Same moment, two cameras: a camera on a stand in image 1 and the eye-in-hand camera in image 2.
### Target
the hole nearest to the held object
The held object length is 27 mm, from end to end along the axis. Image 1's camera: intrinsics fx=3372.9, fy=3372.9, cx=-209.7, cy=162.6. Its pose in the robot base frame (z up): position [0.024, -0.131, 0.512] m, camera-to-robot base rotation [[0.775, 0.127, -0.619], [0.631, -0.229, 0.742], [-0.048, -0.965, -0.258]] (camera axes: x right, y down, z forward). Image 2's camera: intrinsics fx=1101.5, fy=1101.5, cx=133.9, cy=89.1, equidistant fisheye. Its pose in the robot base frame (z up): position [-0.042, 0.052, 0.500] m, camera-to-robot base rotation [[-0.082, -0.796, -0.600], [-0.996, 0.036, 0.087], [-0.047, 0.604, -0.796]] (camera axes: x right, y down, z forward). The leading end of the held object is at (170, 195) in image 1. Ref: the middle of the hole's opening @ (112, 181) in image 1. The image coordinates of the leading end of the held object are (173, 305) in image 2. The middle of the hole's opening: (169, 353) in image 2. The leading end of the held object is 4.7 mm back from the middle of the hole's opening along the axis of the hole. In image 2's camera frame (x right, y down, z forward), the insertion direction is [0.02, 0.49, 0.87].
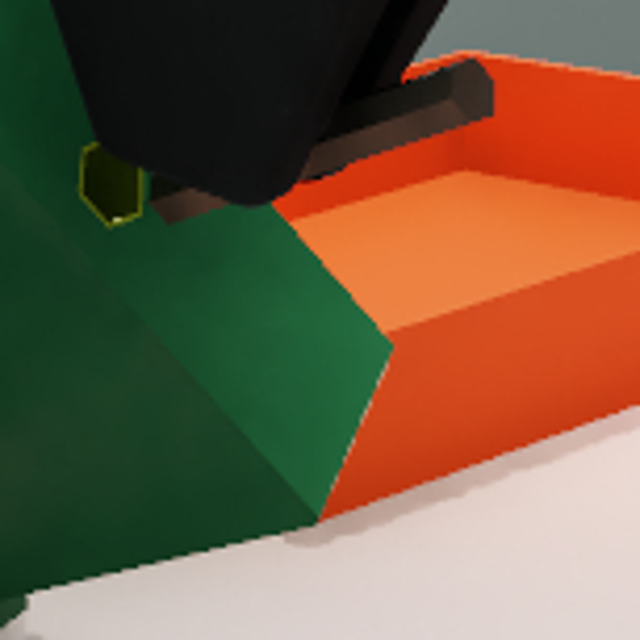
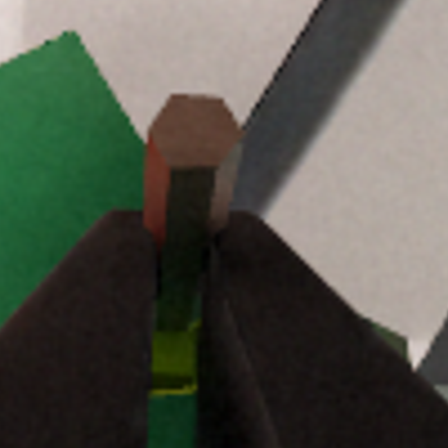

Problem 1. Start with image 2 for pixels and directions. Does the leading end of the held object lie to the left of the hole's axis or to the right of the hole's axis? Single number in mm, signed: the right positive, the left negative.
0.2
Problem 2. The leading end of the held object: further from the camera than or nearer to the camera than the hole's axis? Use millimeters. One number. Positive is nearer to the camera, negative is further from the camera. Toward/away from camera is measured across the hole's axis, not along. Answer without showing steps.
-2.2
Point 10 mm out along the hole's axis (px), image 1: (218, 144)
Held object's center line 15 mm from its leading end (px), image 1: (332, 140)
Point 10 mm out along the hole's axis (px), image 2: (170, 313)
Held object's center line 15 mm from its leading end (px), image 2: (184, 224)
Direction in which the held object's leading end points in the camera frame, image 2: [-0.01, 0.49, 0.87]
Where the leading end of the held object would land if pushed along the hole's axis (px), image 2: (172, 325)
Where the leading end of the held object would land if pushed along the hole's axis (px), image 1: (121, 212)
